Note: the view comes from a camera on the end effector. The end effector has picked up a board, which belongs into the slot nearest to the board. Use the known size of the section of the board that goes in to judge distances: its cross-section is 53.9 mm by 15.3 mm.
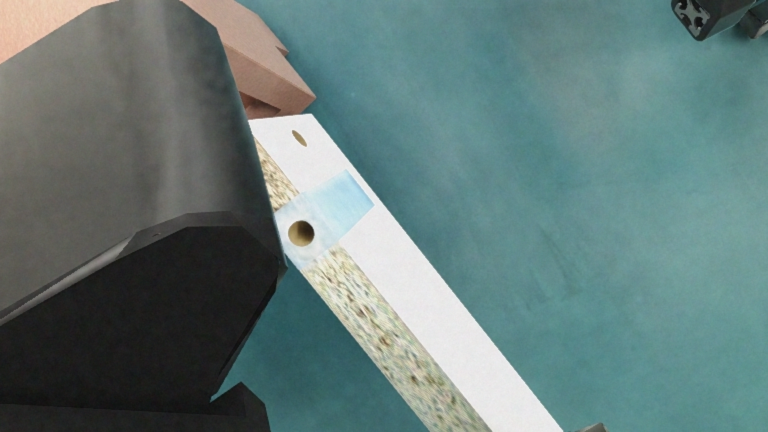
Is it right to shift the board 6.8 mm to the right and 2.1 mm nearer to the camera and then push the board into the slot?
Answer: Not yet. That move goes the wrong way. Swing the board's back end 10.8 degrees nearer to the camera, pivoting on its leading end. Roll it 6.5 degrees clockwise, as seen from its back end. Shift the board 6.8 mm to the left and 2.1 mm nearer to the camera. Then guide it straight in.
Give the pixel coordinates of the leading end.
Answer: (265,131)
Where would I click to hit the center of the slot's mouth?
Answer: (224,111)
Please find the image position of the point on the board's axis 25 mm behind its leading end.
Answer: (313,191)
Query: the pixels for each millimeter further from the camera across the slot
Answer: 1.5
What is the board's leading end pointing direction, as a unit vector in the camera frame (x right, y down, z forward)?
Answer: [-0.62, -0.78, -0.06]
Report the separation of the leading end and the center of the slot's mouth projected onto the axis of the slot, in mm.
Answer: 12.8
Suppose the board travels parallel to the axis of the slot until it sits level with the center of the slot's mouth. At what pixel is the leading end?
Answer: (243,102)
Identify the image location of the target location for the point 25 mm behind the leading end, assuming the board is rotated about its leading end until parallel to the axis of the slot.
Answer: (311,189)
